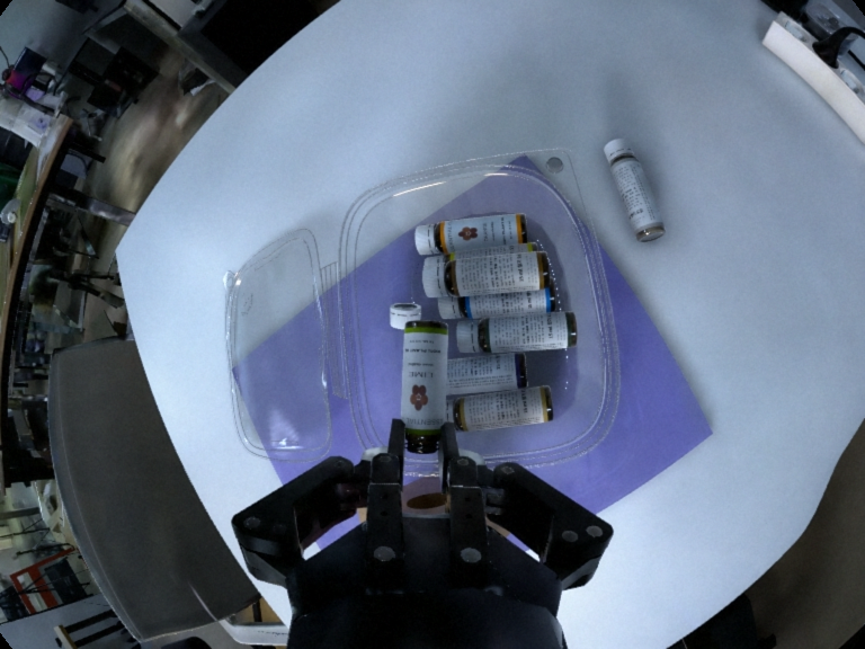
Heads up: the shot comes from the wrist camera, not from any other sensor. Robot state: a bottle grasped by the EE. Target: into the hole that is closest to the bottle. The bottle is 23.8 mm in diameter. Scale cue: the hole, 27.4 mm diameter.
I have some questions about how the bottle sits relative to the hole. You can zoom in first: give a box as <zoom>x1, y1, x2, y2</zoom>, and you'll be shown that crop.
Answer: <zoom>280, 240, 580, 540</zoom>
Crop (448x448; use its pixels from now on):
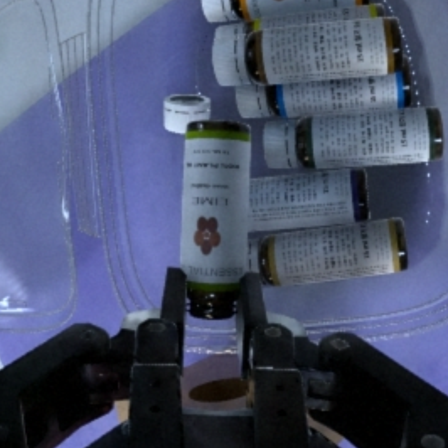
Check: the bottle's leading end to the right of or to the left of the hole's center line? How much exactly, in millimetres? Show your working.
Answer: Leading end at [211, 315], hole at [223, 389]
Gap along the axis ≈ 30.6 mm
Pushed straight in, it lands at [224, 392]
Its miss has a component of 0.2 px right
Scale that way ≈ 2.68 px/mm
Offset = 0.2 / 2.68 = 0.1 mm
=> 0.1 mm right
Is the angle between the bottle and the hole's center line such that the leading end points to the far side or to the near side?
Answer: Far side
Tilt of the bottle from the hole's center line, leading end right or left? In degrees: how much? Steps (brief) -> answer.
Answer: Leading end at [211, 315]
50 mm back along its center line: [216, 178]
If it were straight, that would be at [189, 180]
The difference has a component of 26.4 px right
At about 2.76 px/mm, that's 26.4 / 2.76 = 9.6 mm
Its tail end leans asin(9.6 / 50) = 11° that way, so its leading end points left
=> 11° left
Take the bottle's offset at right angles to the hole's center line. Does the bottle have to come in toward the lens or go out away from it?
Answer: out
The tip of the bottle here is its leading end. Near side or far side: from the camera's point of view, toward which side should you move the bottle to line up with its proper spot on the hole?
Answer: Far side
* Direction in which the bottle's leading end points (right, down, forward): [-0.04, 0.99, -0.12]
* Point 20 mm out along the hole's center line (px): [215, 340]
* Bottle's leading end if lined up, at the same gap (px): [210, 313]
